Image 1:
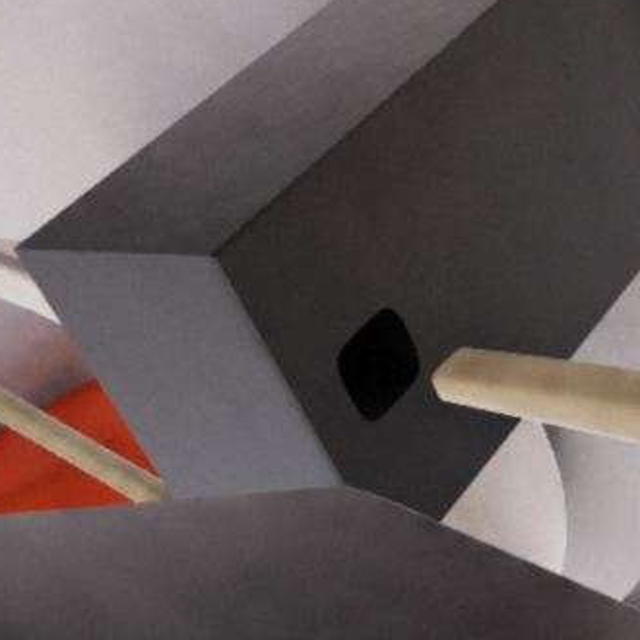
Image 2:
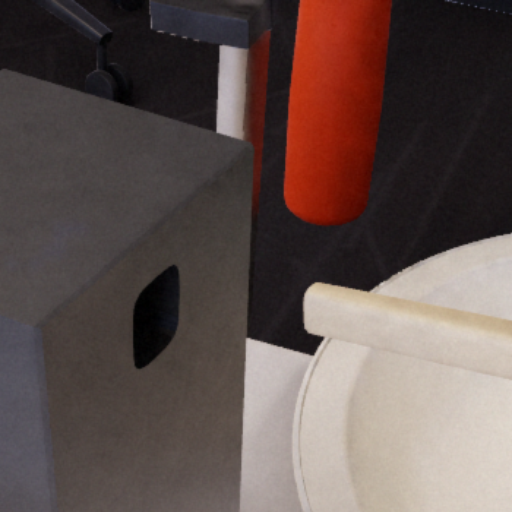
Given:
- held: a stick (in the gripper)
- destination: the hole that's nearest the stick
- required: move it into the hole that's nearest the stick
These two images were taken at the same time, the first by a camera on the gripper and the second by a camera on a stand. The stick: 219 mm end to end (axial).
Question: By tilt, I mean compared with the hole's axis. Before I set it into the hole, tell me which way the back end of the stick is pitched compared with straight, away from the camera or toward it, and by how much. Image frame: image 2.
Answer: Toward the camera by 2°

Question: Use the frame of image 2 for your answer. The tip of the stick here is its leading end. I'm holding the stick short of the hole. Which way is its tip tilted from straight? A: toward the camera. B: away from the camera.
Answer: B

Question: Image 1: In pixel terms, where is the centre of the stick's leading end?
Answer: (451, 373)

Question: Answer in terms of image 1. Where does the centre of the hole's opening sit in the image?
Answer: (379, 364)

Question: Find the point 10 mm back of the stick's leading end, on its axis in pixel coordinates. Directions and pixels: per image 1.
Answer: (524, 385)

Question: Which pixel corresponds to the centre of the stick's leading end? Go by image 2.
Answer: (309, 306)

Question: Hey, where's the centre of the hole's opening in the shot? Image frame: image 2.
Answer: (156, 317)

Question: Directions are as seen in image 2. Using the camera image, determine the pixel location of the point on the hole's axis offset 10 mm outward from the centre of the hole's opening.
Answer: (236, 345)

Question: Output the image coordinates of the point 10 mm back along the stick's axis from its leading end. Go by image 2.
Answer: (396, 325)

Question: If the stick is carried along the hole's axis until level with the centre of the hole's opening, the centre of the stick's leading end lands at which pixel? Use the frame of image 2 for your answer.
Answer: (177, 262)

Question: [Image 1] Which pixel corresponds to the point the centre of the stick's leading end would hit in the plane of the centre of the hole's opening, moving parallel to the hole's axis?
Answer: (334, 360)
